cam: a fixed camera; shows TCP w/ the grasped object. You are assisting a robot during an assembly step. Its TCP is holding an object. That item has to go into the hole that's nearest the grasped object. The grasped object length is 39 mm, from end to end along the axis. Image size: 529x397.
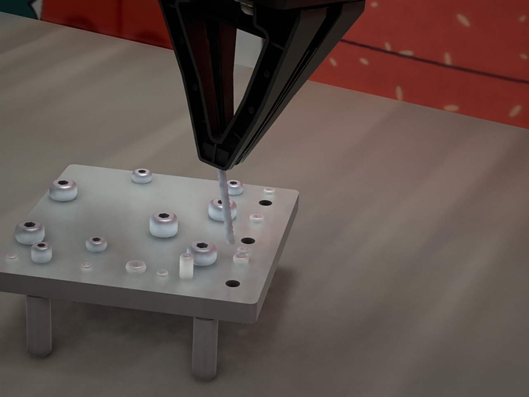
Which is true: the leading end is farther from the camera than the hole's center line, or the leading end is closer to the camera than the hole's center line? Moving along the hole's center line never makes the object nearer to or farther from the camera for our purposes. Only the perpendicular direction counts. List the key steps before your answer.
Leading end at (230, 243), hole at (232, 283)
Gap along the axis ≈ 17.2 mm
Pushed straight in, it lands at (229, 281)
Its miss has a component of 1.6 px farther from the camera
Scale that way ≈ 1.18 px/mm
Offset = 1.6 / 1.18 = 1.4 mm
Answer: Farther

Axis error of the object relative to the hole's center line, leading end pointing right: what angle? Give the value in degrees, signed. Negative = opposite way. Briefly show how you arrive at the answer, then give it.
Leading end at (230, 243)
20 mm back along its center line: (224, 194)
If it were straight, that would be at (232, 198)
The difference has a component of 8.6 px left
At about 2.54 px/mm, that's 8.6 / 2.54 = 3.4 mm
Its rear end leans asin(3.4 / 20) = 10° that way, so its leading end points right
Answer: 10

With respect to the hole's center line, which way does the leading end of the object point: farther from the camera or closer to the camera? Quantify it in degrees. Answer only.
Closer, 16°
